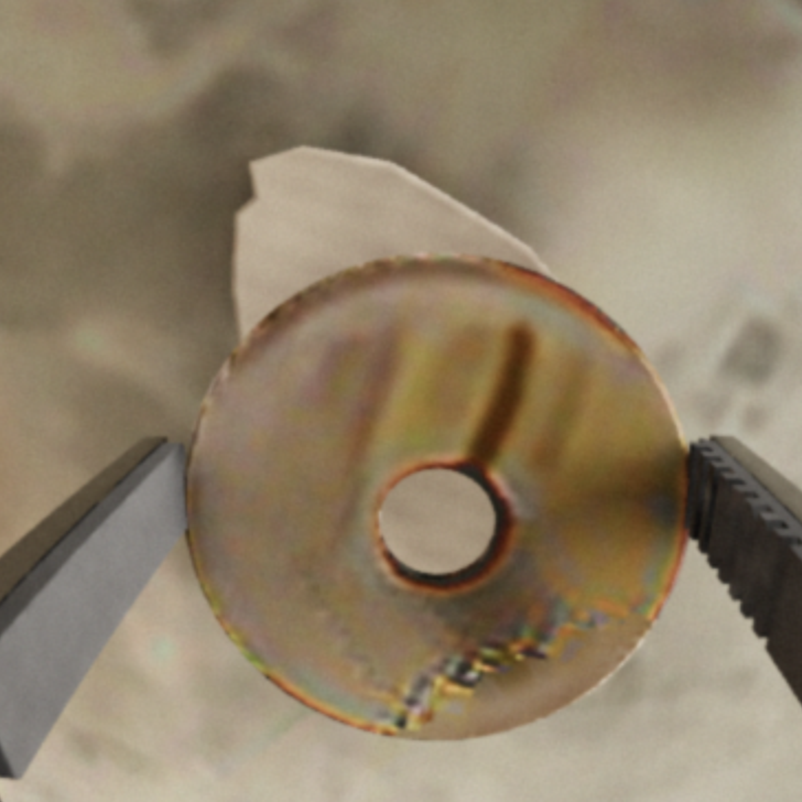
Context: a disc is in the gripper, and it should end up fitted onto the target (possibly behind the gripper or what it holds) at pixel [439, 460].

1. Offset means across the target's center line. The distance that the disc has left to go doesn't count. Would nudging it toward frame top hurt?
Yes
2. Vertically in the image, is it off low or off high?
High
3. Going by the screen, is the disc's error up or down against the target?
The error is up on the screen.
